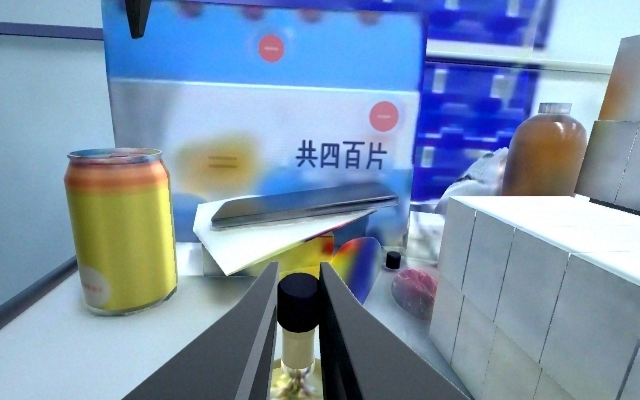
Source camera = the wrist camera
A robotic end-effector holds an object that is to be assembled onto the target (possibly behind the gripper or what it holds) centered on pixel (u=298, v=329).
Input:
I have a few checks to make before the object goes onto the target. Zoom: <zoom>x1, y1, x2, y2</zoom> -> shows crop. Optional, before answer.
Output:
<zoom>240, 250, 340, 350</zoom>
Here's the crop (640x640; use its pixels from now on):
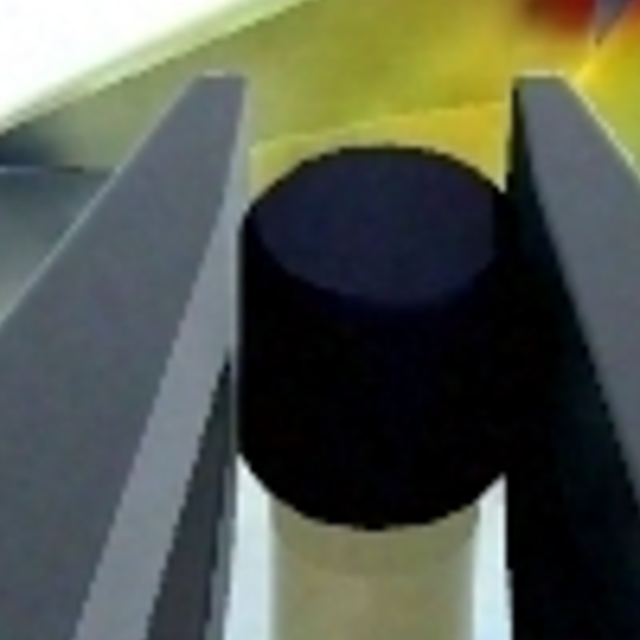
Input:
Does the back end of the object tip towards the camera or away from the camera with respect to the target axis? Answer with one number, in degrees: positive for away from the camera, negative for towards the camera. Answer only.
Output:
-6.1
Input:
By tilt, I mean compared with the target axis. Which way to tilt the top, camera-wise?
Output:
Away from the camera.
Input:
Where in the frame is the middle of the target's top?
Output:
(375, 507)
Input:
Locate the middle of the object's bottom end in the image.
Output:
(378, 434)
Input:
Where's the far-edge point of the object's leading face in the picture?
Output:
(381, 341)
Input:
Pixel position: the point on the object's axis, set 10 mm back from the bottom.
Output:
(383, 280)
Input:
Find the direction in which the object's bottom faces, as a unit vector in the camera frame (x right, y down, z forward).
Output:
[-0.05, 0.93, 0.36]
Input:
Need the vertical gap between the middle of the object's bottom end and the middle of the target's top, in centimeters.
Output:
0.5
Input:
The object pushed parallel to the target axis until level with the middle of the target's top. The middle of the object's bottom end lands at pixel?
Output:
(376, 515)
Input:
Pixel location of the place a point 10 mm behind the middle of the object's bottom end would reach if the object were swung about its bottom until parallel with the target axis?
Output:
(382, 268)
